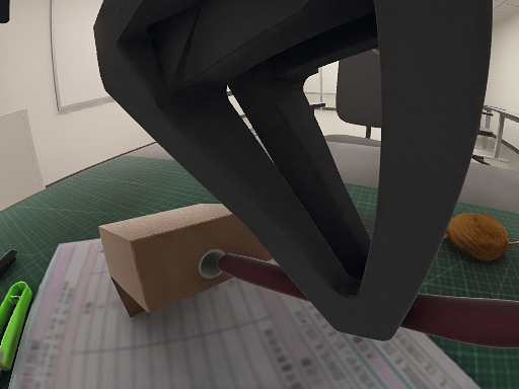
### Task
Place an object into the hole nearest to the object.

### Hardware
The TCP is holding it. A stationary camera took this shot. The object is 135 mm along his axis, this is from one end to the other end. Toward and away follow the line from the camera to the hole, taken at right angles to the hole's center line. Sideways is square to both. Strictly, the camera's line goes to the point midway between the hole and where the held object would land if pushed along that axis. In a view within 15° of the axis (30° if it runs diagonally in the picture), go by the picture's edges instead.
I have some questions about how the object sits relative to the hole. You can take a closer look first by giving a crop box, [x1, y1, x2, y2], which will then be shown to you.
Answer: [180, 230, 290, 340]
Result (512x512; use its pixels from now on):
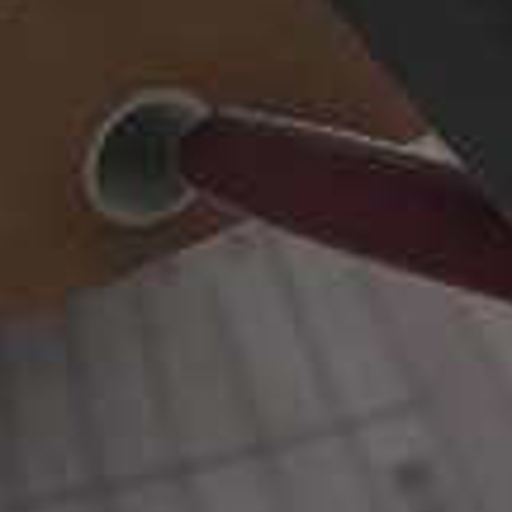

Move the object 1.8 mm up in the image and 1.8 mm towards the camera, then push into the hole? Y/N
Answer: No. That move goes the wrong way. Shift the object 1.8 mm down in the image and 1.8 mm towards the camera. Then guide it straight in.

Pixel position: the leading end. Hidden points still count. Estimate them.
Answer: (195, 145)

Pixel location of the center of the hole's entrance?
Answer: (153, 157)

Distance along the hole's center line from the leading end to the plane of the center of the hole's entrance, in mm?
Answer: 2.3 mm

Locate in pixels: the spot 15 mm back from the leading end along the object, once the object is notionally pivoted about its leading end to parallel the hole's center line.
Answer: (331, 181)

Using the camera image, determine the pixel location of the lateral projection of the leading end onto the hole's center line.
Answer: (171, 162)

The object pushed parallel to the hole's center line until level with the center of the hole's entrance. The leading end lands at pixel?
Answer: (177, 140)

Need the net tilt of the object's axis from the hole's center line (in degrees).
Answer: 2
